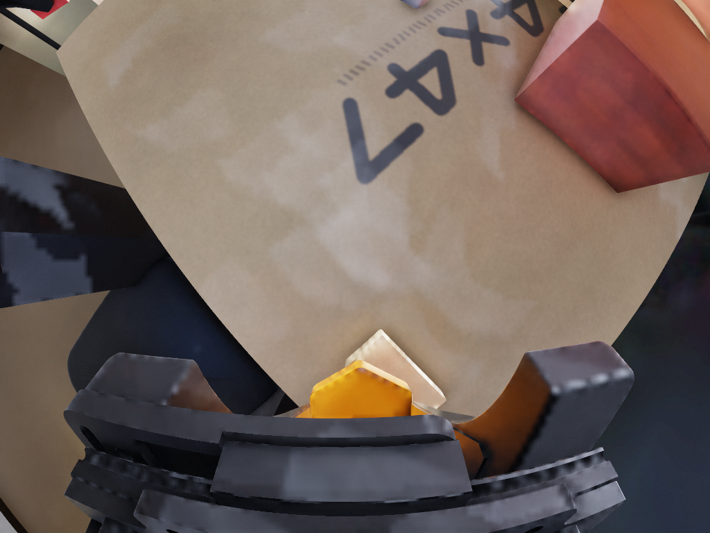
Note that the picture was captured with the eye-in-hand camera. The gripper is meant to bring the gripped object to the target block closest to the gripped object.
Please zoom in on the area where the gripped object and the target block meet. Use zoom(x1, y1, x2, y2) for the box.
zoom(230, 213, 550, 533)
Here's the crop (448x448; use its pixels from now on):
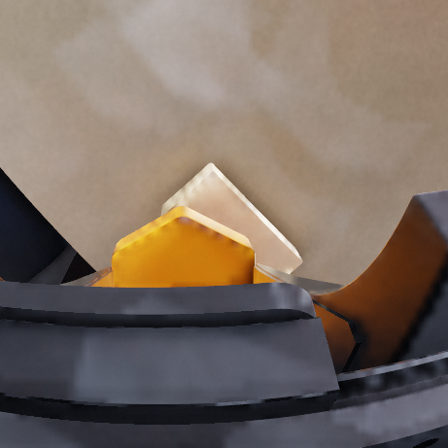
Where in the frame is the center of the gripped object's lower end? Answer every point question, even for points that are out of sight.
(183, 275)
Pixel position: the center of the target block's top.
(234, 242)
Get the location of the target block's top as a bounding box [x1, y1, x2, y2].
[158, 169, 305, 305]
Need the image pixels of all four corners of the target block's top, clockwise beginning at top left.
(158, 217), (213, 169), (305, 262), (253, 305)
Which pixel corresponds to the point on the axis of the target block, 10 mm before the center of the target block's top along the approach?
(237, 251)
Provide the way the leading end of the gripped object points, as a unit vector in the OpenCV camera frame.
[0.00, 0.06, 1.00]
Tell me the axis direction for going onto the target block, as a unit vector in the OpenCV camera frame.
[0.01, -0.04, 1.00]
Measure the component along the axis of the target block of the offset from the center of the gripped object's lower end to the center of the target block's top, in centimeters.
2.3 cm
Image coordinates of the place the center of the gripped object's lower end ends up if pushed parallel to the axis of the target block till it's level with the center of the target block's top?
(182, 250)
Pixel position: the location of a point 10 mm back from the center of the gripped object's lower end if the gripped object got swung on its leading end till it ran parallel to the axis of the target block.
(183, 288)
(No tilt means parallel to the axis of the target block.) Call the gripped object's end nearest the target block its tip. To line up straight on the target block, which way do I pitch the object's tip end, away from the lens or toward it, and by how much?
Toward the lens, 5°
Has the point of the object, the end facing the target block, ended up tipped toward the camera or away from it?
Away from it
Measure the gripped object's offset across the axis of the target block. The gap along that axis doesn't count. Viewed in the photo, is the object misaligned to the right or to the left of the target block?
Left
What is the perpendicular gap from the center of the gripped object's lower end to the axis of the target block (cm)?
2.1 cm
